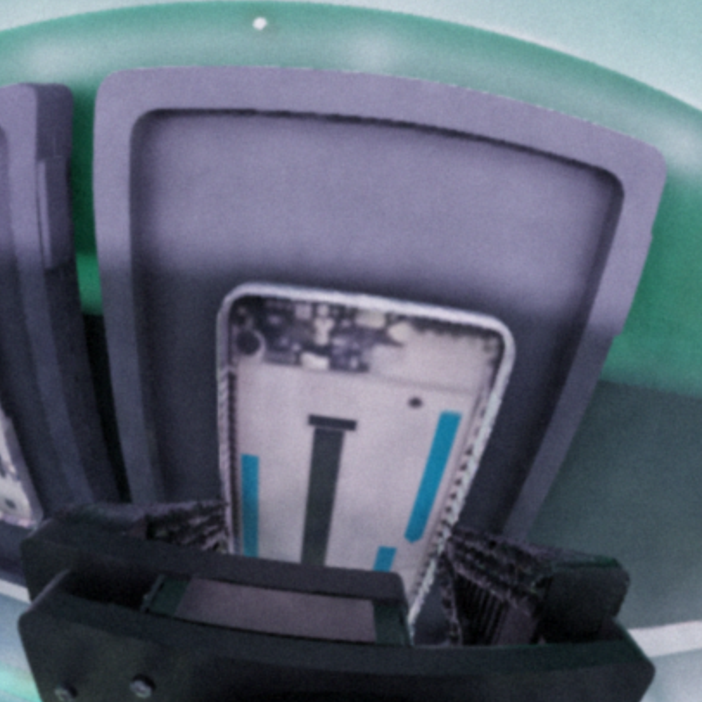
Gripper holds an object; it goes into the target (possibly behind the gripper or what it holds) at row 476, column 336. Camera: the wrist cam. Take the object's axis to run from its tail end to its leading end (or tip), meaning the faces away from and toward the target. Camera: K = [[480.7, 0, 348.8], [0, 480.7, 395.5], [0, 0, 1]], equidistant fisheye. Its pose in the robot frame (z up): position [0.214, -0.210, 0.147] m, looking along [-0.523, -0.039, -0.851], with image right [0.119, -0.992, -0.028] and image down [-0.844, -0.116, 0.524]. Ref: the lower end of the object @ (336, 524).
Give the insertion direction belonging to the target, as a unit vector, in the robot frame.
[0.00, 0.00, -1.00]

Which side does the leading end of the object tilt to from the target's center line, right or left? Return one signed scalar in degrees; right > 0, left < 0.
1

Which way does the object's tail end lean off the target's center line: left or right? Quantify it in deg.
left, 1°

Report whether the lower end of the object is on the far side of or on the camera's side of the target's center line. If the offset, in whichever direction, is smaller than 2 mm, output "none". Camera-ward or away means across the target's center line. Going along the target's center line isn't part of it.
far side

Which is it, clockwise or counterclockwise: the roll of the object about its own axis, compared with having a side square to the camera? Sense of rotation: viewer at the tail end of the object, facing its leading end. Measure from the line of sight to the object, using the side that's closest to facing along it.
clockwise

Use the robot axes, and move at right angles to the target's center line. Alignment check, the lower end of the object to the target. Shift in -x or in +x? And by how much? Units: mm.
+x, 12.4 mm

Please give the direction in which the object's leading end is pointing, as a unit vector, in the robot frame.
[0.00, -0.01, -1.00]
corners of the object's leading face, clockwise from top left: (225, 276), (516, 317), (396, 646), (237, 627)
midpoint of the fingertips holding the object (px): (335, 532)
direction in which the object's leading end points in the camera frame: [0.04, -0.53, 0.85]
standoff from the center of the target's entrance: 10.8 mm
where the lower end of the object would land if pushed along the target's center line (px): (337, 502)
